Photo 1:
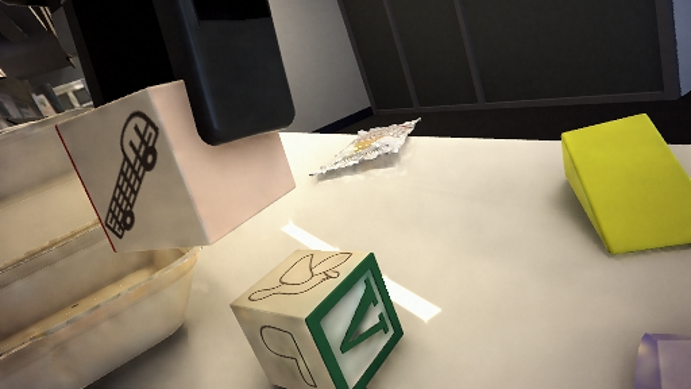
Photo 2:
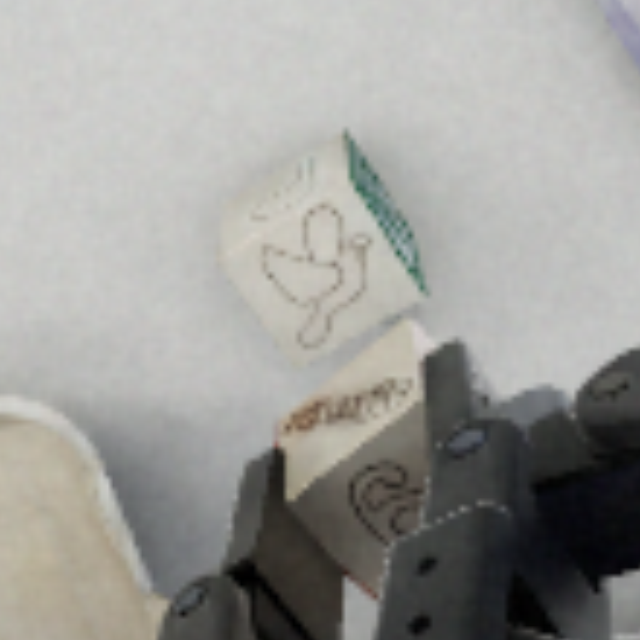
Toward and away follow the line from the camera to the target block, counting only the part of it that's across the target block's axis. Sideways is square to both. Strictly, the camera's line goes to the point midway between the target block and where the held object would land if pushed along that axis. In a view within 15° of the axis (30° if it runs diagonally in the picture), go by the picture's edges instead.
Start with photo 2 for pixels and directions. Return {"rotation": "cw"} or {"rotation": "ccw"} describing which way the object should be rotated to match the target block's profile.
{"rotation": "cw"}
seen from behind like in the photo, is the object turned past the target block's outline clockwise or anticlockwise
anticlockwise
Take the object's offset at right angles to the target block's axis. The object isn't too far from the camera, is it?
Yes, it is.
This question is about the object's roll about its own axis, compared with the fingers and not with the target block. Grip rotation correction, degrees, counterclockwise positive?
-8°
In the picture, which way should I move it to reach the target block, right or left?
left
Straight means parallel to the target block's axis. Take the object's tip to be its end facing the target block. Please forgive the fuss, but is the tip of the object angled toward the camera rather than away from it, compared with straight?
No
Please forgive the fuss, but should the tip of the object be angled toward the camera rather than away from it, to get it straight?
Yes
